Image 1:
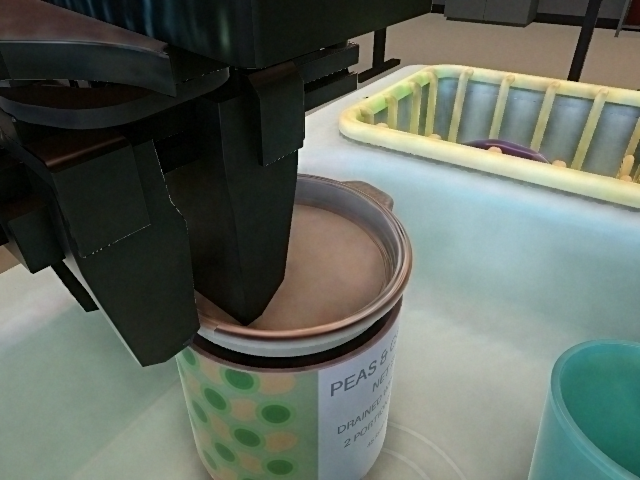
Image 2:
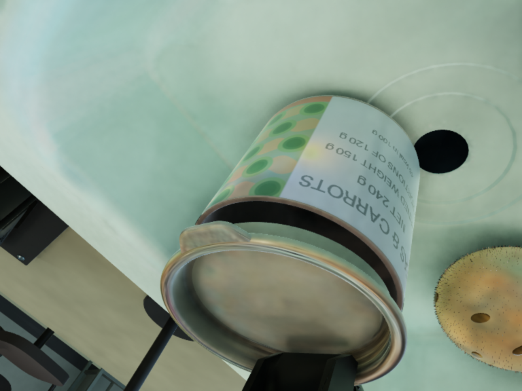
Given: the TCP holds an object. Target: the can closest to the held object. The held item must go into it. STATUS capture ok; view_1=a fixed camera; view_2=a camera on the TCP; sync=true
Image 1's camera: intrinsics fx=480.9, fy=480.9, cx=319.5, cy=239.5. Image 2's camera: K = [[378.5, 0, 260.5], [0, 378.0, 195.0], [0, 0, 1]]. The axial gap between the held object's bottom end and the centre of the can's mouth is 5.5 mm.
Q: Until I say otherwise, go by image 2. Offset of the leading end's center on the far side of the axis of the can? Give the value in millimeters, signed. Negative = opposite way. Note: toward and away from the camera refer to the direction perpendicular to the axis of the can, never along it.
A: 0
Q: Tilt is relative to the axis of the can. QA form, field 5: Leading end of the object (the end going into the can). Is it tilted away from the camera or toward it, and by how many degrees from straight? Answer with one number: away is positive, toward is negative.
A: 2°
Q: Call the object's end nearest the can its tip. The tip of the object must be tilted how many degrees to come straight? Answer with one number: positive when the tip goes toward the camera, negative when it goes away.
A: +2°
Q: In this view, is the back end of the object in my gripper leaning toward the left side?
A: No
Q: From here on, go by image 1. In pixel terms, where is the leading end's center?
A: (282, 266)
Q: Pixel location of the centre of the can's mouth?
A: (285, 282)
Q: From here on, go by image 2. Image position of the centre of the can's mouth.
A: (288, 281)
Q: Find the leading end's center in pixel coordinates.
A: (282, 297)
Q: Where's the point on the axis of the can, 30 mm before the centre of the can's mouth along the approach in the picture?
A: (247, 381)
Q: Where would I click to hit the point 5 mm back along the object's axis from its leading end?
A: (278, 313)
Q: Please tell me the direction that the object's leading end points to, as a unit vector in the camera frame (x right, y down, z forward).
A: [0.26, -0.64, 0.72]
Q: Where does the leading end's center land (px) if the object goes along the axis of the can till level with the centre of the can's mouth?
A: (288, 282)
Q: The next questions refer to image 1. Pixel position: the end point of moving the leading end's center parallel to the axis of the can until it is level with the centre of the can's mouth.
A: (283, 283)
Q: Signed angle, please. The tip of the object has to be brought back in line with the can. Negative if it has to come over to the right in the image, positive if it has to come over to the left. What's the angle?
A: -2°
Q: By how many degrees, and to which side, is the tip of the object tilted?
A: 2° to the left
